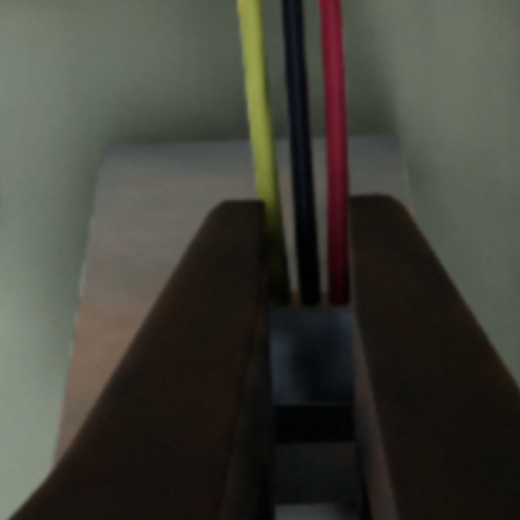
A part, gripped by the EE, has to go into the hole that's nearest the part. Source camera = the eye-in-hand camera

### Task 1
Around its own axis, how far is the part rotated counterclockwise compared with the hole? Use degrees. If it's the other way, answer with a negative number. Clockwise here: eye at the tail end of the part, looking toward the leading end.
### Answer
-4

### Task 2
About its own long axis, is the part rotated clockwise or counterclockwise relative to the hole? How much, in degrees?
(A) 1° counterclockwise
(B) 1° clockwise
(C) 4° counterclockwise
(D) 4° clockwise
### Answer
D

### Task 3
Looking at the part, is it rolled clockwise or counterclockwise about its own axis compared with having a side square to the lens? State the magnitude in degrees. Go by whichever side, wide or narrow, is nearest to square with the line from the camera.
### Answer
3° clockwise

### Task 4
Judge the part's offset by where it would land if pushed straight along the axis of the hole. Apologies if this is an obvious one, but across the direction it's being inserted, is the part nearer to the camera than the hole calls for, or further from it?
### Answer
nearer

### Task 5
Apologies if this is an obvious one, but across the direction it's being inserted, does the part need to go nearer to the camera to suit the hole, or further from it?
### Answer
further

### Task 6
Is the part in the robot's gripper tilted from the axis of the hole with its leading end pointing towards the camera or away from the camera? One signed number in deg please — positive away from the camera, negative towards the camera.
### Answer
-3

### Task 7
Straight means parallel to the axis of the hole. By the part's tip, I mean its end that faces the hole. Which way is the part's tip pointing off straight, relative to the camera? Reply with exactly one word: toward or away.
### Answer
toward

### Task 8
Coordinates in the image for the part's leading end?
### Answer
(313, 394)

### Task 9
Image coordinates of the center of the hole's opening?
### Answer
(316, 419)

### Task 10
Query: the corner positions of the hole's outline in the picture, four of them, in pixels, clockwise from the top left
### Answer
(248, 399), (381, 394), (386, 440), (248, 445)

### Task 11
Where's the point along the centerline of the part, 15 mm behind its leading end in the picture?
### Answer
(305, 172)

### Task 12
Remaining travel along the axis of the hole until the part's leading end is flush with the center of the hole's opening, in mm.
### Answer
3.2 mm

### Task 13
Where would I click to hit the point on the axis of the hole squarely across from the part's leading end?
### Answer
(314, 375)

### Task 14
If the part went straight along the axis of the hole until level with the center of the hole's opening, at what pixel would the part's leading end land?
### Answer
(315, 438)

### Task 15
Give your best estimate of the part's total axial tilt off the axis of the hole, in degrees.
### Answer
3

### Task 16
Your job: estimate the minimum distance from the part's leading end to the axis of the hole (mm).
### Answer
1.9
